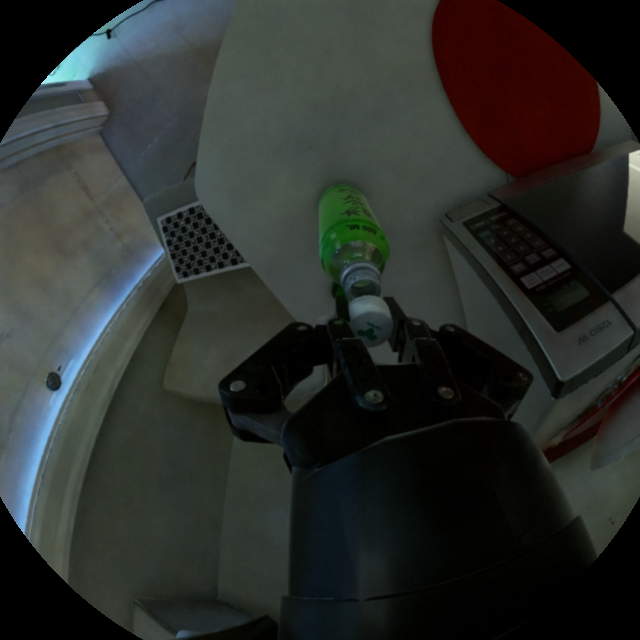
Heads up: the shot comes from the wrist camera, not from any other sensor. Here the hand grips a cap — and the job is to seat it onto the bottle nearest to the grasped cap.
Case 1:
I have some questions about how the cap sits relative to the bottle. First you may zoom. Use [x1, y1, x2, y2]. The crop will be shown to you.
[290, 240, 400, 350]
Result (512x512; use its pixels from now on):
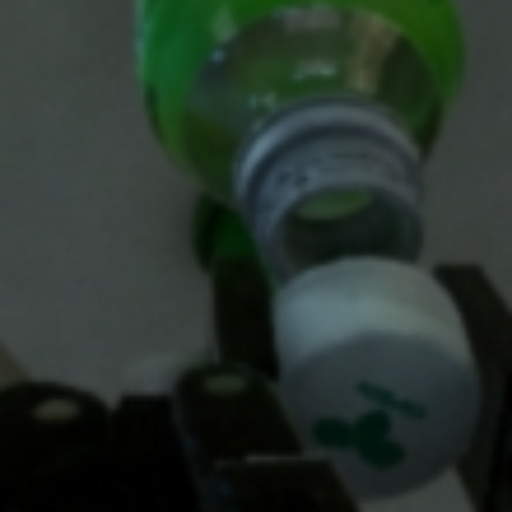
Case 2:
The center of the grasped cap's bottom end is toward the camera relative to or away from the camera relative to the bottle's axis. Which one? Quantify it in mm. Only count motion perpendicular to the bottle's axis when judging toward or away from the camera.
3.8 mm toward
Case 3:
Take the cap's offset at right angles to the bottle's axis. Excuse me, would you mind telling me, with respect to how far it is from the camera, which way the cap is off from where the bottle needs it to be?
Too near the camera
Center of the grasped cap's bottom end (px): [356, 344]
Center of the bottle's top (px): [345, 246]
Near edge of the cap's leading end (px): [336, 256]
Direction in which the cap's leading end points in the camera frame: [0.01, -0.61, 0.79]
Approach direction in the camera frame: [0.00, -0.70, 0.72]
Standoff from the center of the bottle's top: 26.1 mm
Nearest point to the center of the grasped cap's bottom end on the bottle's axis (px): [370, 360]
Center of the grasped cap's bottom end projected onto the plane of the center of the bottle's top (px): [332, 230]
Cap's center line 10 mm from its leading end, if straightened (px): [366, 395]
